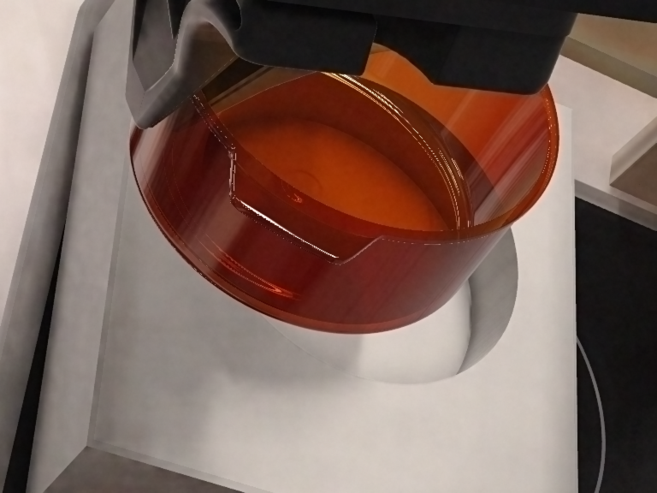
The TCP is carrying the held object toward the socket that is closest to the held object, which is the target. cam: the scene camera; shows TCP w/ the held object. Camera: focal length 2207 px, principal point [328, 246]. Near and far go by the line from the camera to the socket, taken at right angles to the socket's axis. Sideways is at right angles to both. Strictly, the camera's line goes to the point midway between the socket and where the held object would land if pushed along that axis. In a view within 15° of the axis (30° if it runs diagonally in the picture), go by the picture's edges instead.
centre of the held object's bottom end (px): [301, 188]
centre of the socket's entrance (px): [364, 221]
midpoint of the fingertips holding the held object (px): [154, 116]
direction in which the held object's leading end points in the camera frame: [-0.38, 0.60, 0.71]
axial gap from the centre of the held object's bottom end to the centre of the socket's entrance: 20.1 mm
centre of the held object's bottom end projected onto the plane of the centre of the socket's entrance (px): [260, 233]

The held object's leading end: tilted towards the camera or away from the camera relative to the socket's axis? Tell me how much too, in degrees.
towards, 2°

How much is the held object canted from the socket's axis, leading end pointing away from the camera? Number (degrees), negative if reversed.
-2

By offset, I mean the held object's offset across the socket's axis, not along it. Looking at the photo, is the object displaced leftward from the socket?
Yes

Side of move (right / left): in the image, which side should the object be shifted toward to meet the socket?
Right

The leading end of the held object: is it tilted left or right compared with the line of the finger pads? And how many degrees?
left, 1°

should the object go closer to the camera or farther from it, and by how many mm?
farther from the camera, 24.4 mm

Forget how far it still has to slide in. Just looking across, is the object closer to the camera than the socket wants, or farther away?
closer

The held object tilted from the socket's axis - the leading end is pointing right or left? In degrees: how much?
right, 8°
